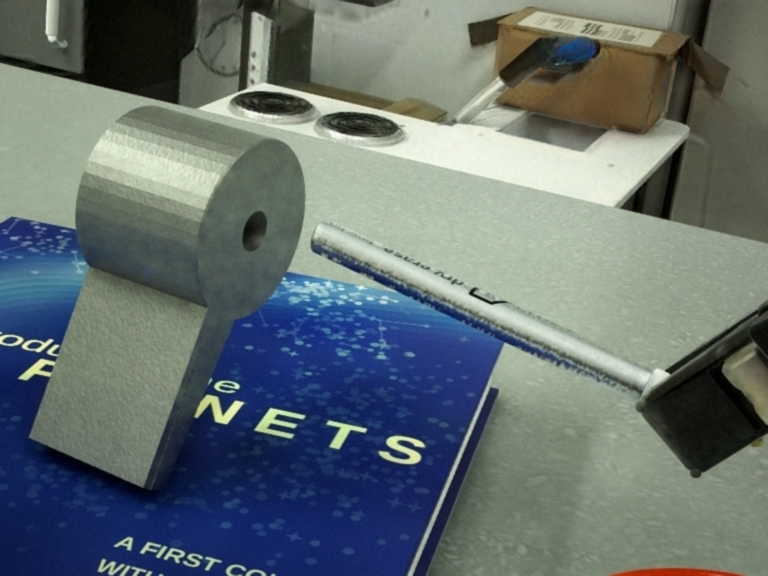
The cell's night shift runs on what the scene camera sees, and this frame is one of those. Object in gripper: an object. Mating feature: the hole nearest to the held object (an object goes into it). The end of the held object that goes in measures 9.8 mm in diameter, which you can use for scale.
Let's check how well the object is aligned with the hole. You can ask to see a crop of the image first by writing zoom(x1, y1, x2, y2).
zoom(220, 130, 480, 390)
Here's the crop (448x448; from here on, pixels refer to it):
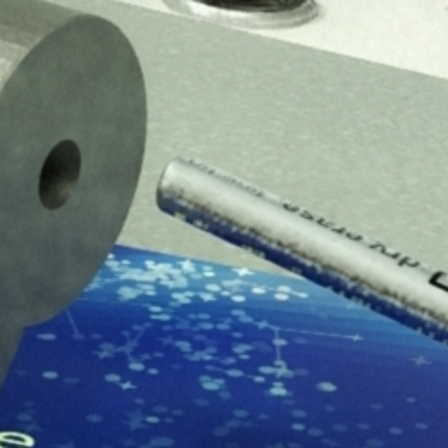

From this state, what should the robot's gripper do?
Swing the object's back end 7° toward the top of the picture and 4° toward the viewer, pivoting on its leading end. Shift the object 4.4 mm toward the bottom of the picture and 1.5 mm toward the viewer. Then push it straight in.

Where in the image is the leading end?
(170, 181)

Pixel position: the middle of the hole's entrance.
(59, 174)

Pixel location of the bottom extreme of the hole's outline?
(49, 209)

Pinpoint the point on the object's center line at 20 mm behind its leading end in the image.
(277, 230)

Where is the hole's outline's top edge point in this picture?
(70, 139)

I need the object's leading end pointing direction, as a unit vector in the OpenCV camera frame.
[-0.85, -0.40, 0.35]

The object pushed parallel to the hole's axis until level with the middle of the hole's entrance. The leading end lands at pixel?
(72, 150)

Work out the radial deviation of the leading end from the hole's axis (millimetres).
4.6 mm
